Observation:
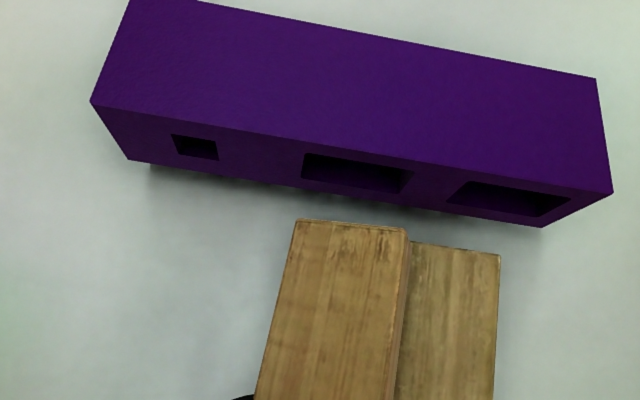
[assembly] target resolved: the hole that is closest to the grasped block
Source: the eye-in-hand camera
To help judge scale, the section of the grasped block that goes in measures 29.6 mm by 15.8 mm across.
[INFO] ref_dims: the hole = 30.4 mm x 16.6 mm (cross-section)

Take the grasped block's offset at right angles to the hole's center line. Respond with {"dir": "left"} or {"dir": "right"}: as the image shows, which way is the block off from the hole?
{"dir": "right"}
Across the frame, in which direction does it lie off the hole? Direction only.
right
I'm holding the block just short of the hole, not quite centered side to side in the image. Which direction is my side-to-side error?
Rightward.
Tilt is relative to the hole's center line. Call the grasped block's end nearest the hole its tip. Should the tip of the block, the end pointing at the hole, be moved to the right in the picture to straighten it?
No
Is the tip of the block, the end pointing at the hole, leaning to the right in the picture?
Yes
